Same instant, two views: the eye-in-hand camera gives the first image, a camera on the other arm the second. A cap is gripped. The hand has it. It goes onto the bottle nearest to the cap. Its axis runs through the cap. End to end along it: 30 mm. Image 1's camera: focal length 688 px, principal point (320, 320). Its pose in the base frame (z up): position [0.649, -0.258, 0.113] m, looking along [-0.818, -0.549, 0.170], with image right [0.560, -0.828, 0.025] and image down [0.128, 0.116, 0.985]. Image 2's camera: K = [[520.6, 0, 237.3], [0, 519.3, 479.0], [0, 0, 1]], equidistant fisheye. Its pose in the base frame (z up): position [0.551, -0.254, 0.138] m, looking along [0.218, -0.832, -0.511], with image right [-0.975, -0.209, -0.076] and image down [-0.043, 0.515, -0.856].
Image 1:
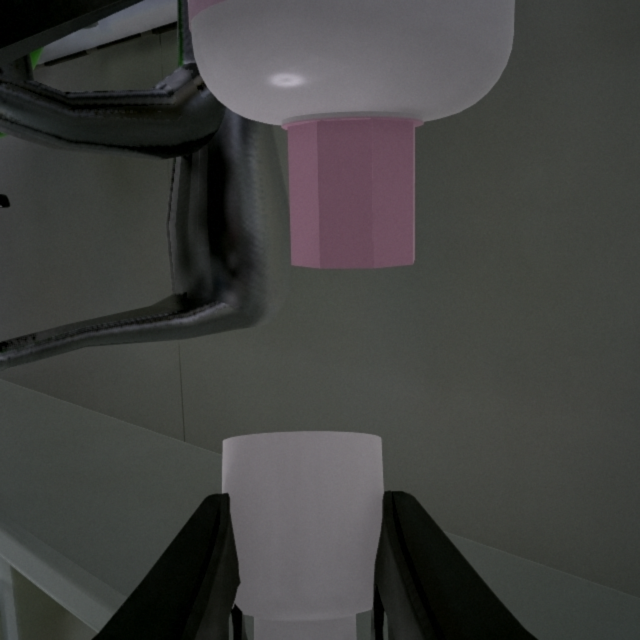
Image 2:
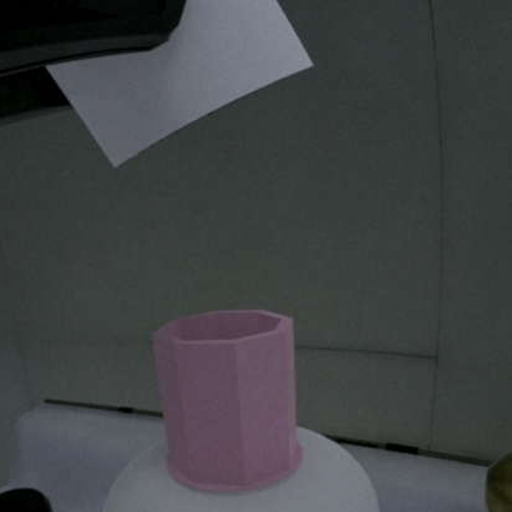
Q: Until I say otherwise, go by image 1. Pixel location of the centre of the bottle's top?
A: (354, 262)
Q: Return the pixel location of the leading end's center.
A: (302, 440)
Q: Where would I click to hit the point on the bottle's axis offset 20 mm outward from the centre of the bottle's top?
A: (356, 395)
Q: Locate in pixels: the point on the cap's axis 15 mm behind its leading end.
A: (303, 546)
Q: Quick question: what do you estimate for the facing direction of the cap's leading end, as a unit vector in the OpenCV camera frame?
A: [-0.02, -0.96, 0.28]
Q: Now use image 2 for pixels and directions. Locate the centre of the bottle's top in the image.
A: (222, 324)
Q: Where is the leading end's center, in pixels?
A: (211, 112)
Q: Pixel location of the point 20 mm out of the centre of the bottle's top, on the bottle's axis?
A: (208, 172)
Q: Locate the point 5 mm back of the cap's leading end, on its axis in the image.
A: (188, 74)
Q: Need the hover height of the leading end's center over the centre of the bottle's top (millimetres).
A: 26
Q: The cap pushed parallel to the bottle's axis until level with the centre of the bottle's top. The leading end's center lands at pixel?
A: (231, 341)
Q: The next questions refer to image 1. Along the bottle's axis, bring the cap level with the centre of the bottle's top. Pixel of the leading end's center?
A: (297, 265)
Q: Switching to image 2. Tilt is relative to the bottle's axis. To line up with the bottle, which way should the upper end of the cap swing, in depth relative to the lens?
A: Away from the lens
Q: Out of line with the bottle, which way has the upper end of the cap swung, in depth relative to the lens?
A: Toward the lens
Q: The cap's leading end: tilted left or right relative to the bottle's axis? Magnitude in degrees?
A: 24° right
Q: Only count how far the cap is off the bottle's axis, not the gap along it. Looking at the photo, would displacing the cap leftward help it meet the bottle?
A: Yes
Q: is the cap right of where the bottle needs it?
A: yes
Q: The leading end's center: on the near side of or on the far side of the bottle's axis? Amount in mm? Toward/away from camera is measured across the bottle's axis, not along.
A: 9 mm to the near side
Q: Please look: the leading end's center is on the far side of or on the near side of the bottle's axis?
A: near side
